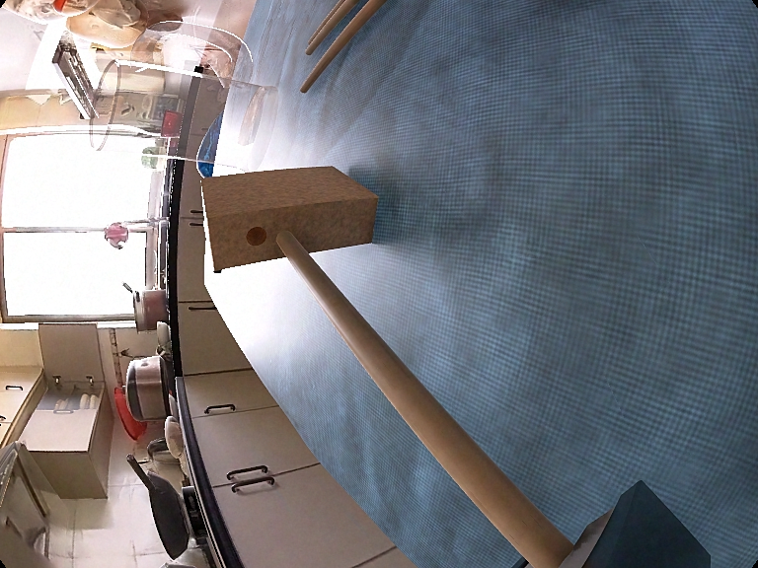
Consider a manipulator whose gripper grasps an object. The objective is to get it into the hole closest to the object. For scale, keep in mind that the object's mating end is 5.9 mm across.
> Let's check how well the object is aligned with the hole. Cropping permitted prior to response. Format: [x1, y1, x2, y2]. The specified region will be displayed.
[220, 180, 320, 280]
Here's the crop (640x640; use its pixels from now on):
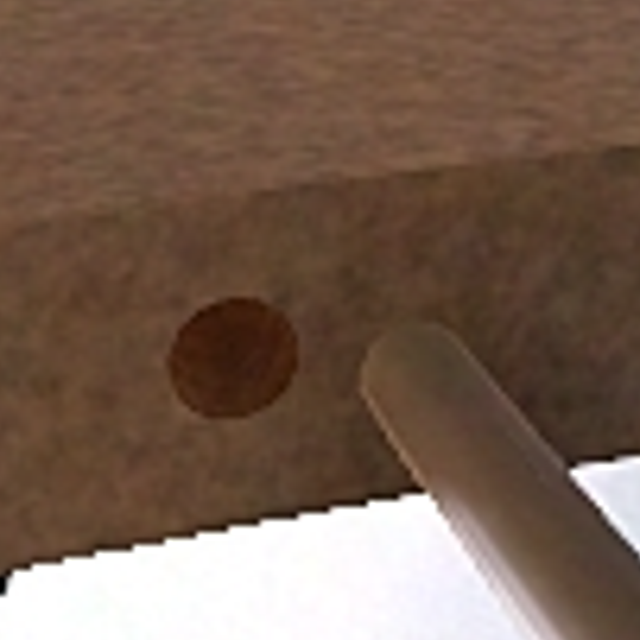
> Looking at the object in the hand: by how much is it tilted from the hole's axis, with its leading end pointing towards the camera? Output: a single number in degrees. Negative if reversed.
2
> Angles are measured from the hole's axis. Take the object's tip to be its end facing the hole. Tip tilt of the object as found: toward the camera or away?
As found, the tip is tilted 2° toward the camera.
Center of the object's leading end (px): (408, 365)
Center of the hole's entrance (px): (233, 359)
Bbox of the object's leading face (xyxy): [356, 316, 458, 414]
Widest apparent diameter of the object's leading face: 110 px
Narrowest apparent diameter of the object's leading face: 90 px
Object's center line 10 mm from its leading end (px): (485, 469)
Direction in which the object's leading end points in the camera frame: [-0.55, -0.55, 0.63]
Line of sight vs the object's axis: 34 degrees
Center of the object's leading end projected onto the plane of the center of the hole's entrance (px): (370, 306)
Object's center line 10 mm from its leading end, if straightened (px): (473, 468)
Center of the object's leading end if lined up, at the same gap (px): (263, 422)
